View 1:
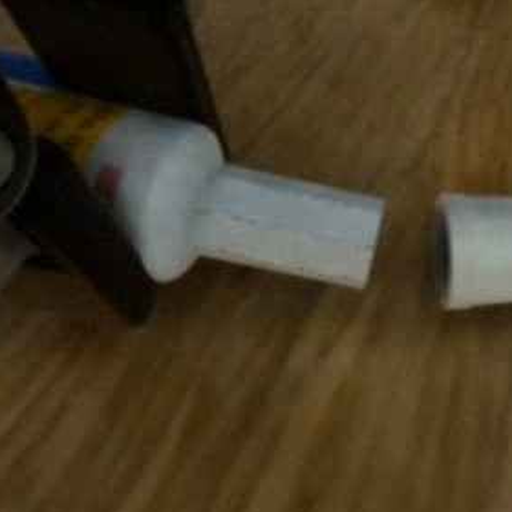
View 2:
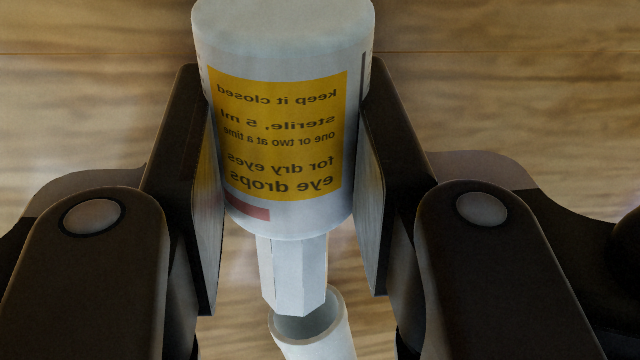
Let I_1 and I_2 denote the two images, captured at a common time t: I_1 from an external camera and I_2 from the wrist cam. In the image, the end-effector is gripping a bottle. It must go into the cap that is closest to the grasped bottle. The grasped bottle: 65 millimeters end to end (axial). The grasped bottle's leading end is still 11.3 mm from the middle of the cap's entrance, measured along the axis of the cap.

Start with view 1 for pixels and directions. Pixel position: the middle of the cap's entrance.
[440, 251]

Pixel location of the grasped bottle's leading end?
[374, 244]

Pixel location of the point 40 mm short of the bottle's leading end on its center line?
[124, 189]

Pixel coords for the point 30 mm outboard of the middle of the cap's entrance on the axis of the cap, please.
[260, 258]

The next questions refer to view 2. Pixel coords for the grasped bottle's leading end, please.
[295, 288]

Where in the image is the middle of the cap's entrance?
[305, 310]

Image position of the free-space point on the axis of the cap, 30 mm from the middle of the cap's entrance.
[271, 219]

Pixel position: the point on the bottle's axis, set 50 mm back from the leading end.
[287, 95]

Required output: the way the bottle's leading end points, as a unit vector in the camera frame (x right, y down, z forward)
[-0.01, 0.76, 0.65]

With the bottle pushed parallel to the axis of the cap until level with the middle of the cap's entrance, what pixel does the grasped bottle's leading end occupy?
[307, 320]

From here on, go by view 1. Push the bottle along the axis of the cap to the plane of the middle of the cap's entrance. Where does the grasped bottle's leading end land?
[442, 241]

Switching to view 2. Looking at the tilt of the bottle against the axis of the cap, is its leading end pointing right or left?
left

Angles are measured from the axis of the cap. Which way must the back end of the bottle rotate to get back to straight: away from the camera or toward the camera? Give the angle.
Away from the camera, 9.3°

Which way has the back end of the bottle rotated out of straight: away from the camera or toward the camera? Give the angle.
Toward the camera, 9.3°

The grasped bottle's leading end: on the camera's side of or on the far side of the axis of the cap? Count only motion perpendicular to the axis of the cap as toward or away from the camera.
camera's side

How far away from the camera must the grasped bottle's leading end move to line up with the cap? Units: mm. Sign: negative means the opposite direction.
2.9
